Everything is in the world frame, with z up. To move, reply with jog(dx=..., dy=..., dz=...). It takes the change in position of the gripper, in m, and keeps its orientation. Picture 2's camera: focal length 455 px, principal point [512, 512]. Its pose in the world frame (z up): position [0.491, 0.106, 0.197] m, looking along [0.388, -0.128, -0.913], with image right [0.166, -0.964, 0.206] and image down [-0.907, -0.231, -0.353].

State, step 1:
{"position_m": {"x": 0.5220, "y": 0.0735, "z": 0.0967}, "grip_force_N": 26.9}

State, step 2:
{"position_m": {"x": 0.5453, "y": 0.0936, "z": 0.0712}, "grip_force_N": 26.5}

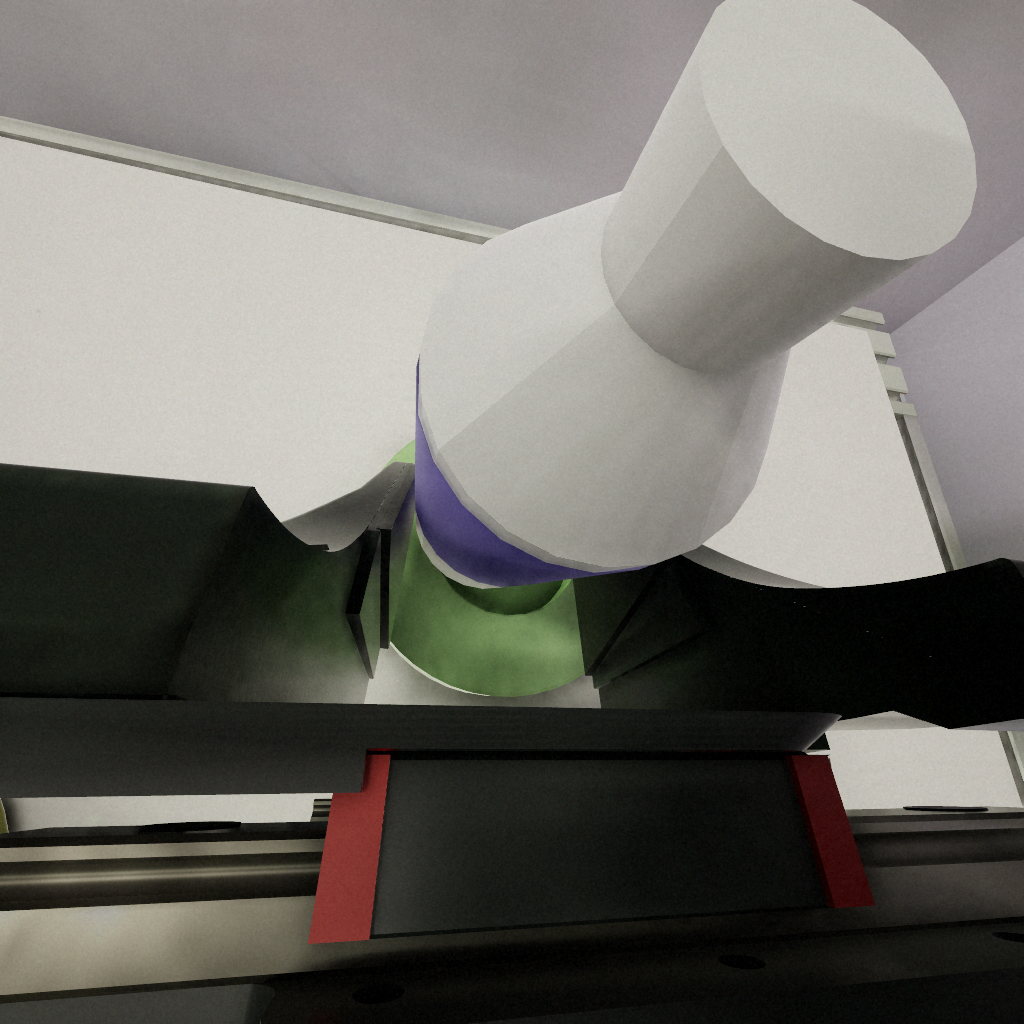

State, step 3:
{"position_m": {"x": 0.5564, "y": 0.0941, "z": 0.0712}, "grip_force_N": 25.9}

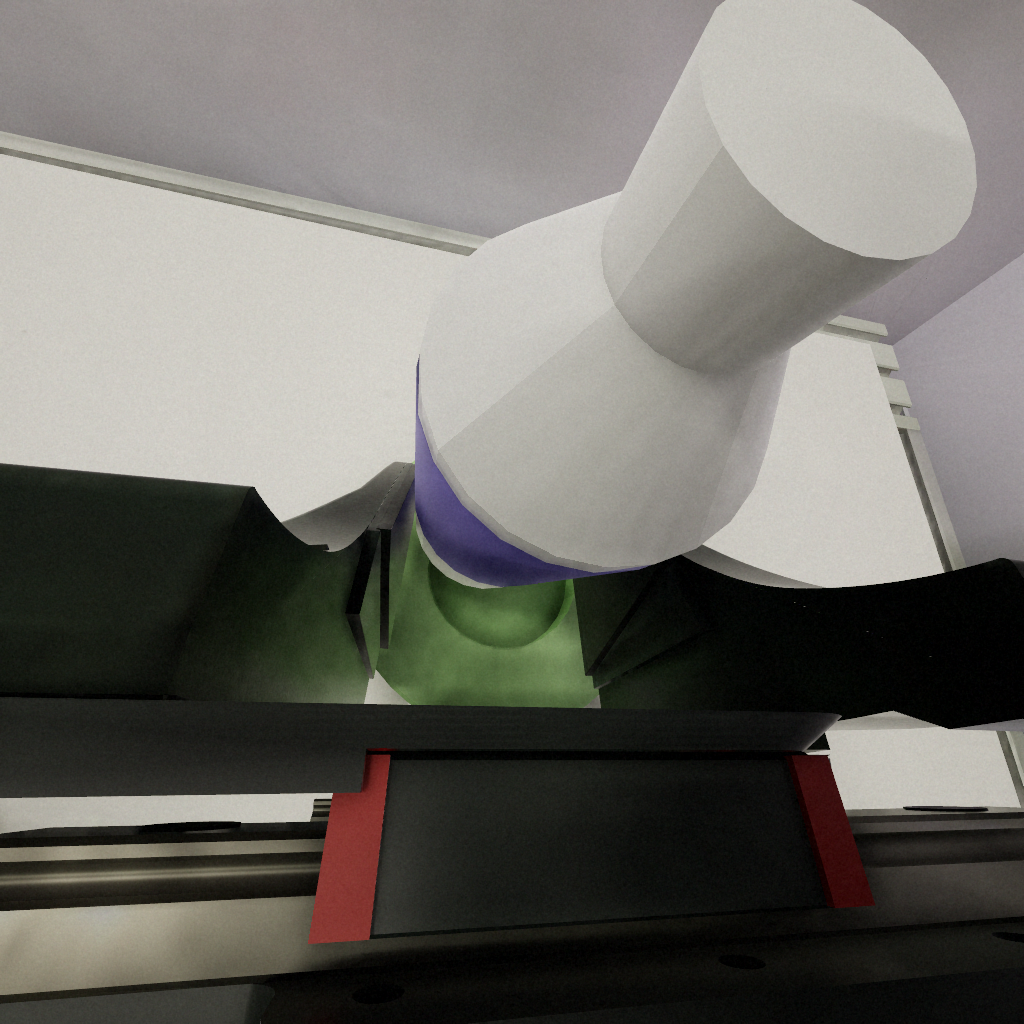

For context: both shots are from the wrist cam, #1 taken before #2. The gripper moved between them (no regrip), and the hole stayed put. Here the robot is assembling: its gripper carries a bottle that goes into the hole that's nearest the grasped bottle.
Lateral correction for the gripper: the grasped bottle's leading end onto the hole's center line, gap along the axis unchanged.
jog(dx=-0.0148, dy=-0.0107, dz=0.0000)
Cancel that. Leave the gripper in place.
jog(dx=0.0000, dy=0.0000, dz=0.0000)
